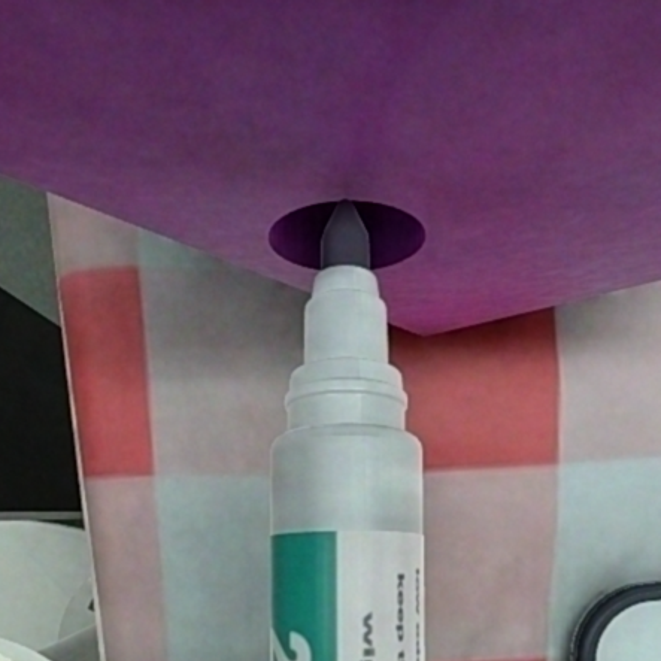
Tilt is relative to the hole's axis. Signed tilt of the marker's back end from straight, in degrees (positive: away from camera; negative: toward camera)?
-6.7°
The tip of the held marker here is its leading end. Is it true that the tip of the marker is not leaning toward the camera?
Yes
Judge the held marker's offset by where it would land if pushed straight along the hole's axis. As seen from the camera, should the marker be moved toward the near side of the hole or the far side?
far
